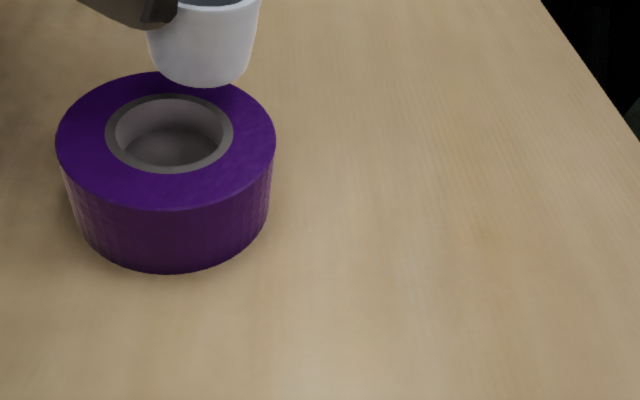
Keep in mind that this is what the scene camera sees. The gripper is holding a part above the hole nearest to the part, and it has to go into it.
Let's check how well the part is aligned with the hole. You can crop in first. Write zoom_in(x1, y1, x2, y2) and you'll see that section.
zoom_in(60, 0, 300, 240)
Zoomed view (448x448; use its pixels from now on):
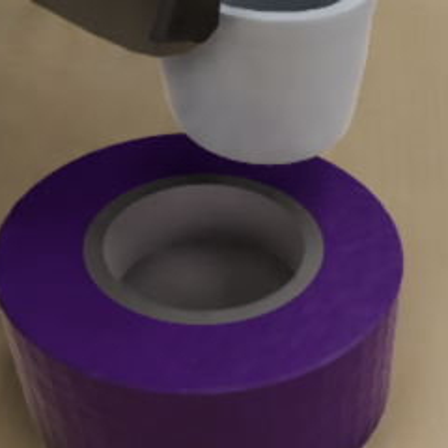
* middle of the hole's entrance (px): (206, 243)

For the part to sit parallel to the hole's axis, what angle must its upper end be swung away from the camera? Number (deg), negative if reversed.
1

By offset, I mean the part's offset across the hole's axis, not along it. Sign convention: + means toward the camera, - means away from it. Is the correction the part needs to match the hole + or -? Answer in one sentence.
The correction is +.
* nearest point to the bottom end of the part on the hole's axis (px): (199, 154)
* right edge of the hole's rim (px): (305, 242)
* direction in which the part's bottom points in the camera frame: [-0.17, 0.67, 0.73]
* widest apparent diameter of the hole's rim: 202 px
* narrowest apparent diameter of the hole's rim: 126 px
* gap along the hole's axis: 15.5 mm
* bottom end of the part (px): (262, 116)

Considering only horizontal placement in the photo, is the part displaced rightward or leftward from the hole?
It's displaced rightward.

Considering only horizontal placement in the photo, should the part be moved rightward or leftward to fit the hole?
It should be moved leftward.
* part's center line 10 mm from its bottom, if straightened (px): (261, 52)
